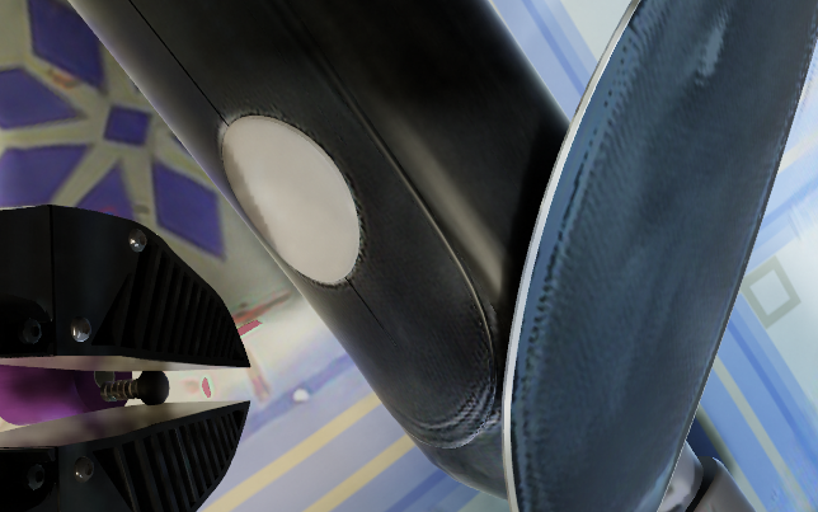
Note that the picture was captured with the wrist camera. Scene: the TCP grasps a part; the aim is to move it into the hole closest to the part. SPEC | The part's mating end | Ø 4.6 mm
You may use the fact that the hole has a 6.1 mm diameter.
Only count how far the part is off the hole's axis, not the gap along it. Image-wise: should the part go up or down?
Up

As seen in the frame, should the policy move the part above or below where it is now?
Above

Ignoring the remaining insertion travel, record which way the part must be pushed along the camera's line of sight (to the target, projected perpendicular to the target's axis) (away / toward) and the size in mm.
Away, 7.4 mm

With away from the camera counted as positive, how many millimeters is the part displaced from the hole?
-7.4 mm

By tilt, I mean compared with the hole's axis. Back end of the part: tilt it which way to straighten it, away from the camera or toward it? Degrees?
Away from the camera, 3°
